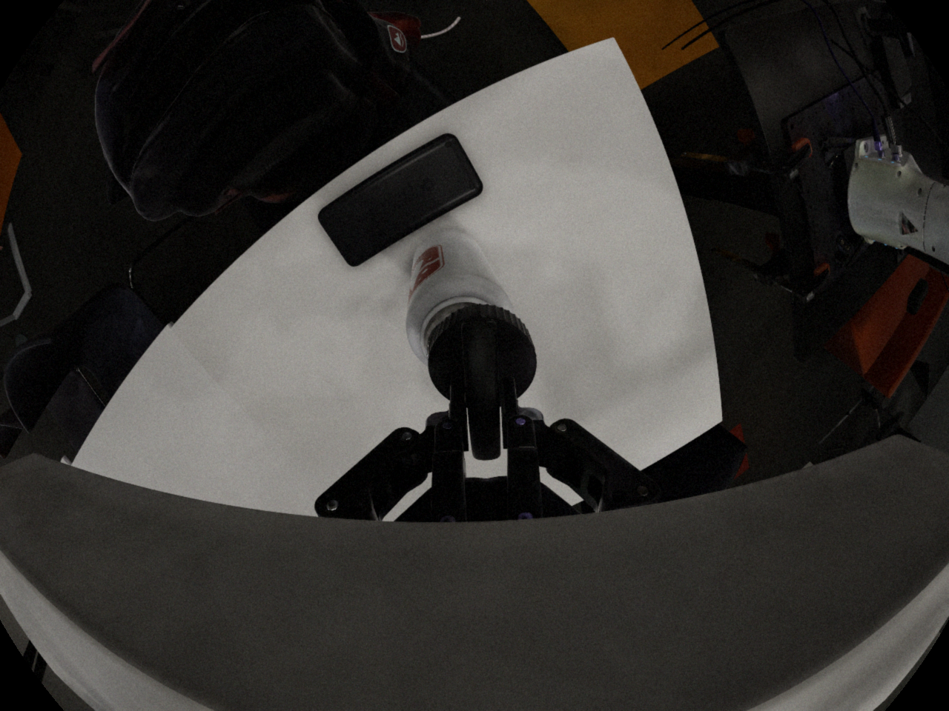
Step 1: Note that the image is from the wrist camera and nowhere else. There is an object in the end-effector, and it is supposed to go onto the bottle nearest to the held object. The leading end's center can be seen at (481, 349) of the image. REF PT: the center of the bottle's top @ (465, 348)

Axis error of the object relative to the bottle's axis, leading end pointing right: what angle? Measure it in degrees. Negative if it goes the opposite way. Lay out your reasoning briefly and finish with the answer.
Leading end at (481, 349)
50 mm back along its center line: (483, 394)
If it were straight, that would be at (493, 392)
The difference has a component of 10.6 px left
At about 1.78 px/mm, that's 10.6 / 1.78 = 6.0 mm
Its rear end leans asin(6.0 / 50) = 7° that way, so its leading end points right
=> 7
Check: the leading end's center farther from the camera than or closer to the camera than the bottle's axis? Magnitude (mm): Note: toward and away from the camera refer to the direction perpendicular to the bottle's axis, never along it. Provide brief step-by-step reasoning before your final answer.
Leading end at (481, 349), bottle at (465, 348)
Gap along the axis ≈ 17.8 mm
Pushed straight on, it lands at (478, 337)
Its miss has a component of 7.9 px closer to the camera
Scale that way ≈ 1.22 px/mm
Offset = 7.9 / 1.22 = 6.5 mm
=> 6.5 mm closer
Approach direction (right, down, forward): [-0.12, -0.49, 0.86]
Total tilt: 7°
